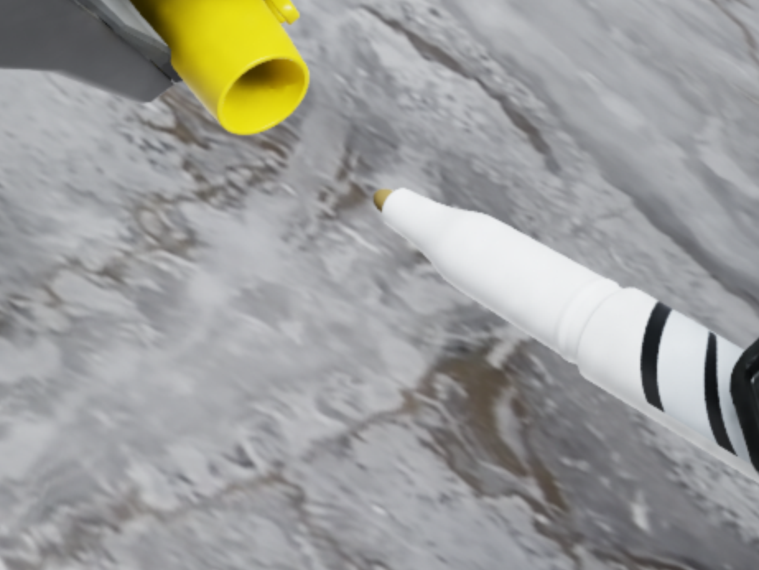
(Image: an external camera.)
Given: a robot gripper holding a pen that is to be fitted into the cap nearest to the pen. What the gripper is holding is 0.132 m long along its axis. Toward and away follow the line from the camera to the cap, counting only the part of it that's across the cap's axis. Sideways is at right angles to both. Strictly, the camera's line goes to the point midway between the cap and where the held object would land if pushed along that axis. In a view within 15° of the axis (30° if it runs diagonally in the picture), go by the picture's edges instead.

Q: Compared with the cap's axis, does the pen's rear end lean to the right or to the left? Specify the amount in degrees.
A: Right, 18 degrees
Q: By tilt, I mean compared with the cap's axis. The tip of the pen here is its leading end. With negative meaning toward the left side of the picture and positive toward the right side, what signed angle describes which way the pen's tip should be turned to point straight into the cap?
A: +18°
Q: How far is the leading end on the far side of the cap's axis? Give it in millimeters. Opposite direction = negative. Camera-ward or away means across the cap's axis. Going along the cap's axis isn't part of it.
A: 1.7
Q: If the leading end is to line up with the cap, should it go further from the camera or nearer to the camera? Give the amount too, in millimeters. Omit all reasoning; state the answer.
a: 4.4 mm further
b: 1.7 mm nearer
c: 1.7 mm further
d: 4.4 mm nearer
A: b
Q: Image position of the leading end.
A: [375, 194]
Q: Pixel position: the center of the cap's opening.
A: [263, 95]
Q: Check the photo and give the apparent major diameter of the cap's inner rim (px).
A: 92 px
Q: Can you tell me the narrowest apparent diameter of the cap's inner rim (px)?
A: 57 px
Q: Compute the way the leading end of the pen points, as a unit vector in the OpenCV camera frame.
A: [-0.65, -0.40, 0.64]
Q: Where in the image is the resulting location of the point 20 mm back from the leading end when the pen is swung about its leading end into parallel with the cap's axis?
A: [473, 325]
